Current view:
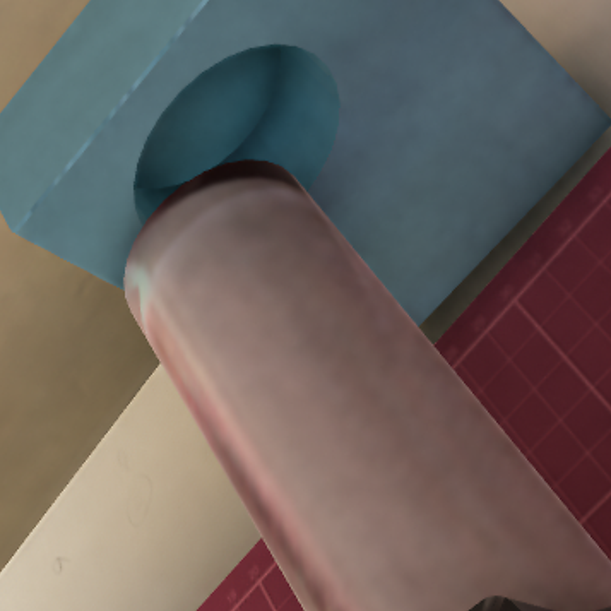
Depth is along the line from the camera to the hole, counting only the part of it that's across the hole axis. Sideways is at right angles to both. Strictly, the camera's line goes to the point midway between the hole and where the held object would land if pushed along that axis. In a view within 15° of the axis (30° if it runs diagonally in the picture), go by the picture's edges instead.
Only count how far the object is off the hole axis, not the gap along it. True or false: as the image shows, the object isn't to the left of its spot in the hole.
False

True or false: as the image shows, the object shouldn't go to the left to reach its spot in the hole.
True

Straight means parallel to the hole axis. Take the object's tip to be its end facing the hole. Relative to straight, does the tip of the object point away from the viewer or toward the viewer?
away

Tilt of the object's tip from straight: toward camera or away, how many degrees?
Away, 2.3°

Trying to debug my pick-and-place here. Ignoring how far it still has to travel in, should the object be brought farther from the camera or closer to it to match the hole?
Closer

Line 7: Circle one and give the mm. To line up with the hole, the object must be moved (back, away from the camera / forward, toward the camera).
Forward, toward the camera, 15.9 mm
